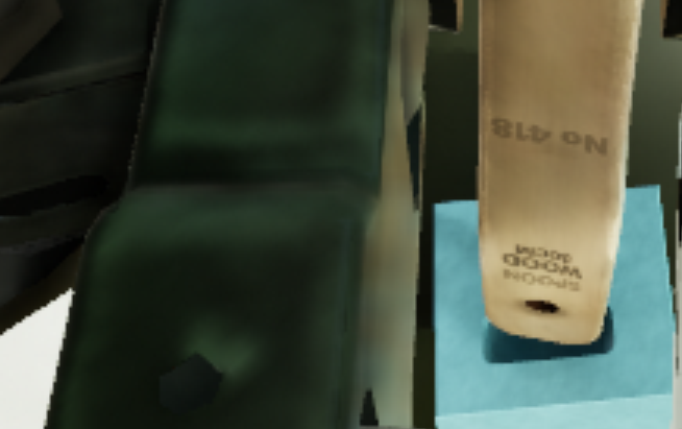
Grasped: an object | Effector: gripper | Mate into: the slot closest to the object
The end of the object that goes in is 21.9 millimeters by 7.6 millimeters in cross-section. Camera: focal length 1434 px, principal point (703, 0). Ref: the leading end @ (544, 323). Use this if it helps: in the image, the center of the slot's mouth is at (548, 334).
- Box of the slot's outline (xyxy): [481, 302, 615, 366]

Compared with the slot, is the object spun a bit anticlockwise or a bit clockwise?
clockwise

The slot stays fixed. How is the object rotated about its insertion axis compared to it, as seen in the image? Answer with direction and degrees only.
clockwise 15 degrees
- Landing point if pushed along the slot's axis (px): (545, 332)
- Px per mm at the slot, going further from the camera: 4.9

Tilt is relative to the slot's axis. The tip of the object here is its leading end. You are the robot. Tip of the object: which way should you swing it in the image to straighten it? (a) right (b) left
a

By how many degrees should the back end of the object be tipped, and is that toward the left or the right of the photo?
2°, toward the left.

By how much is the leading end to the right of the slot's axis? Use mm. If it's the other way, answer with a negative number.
-0.4

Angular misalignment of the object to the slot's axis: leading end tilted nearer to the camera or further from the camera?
Further

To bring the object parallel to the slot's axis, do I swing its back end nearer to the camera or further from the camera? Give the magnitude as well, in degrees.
8° further
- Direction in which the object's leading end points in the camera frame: [-0.11, 0.50, 0.86]
